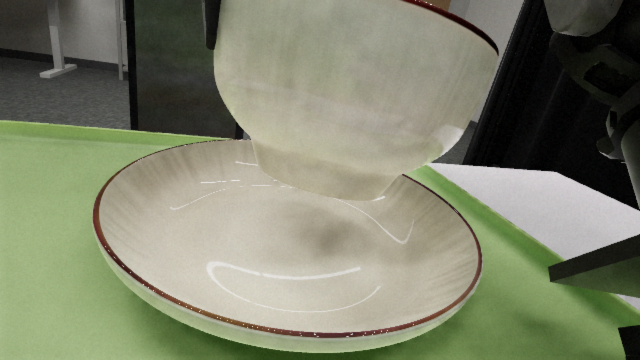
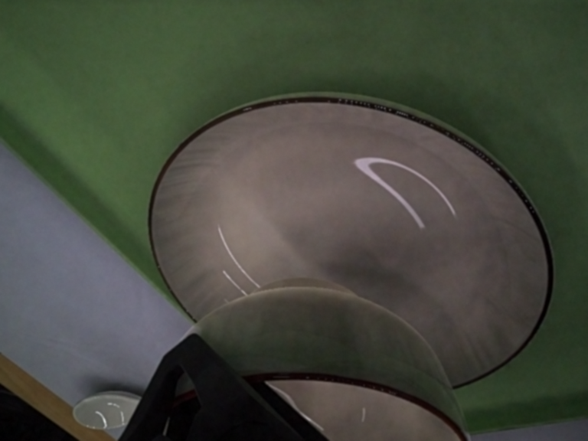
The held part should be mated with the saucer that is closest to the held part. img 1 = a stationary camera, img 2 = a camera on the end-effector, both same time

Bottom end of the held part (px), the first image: [319, 178]
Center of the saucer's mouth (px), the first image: [300, 194]
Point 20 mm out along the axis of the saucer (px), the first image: [306, 158]
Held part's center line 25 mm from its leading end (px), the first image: [332, 126]
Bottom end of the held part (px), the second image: [305, 320]
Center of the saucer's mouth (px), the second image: [334, 281]
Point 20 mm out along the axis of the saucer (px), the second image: [325, 314]
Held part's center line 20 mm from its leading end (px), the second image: [302, 358]
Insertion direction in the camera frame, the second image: [0.24, -0.63, 0.74]
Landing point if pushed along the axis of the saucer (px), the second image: [312, 294]
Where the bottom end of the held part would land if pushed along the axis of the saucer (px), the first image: [313, 209]
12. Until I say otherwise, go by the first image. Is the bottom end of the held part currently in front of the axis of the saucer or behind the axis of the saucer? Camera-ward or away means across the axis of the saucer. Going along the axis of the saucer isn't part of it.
In front
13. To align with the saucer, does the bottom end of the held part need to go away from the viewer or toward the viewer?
Away
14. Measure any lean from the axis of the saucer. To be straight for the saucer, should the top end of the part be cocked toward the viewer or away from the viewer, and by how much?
Toward the viewer, 10°
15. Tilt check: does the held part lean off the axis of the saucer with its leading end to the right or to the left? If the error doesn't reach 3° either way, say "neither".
Left
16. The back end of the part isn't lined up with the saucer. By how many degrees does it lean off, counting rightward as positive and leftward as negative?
+4°
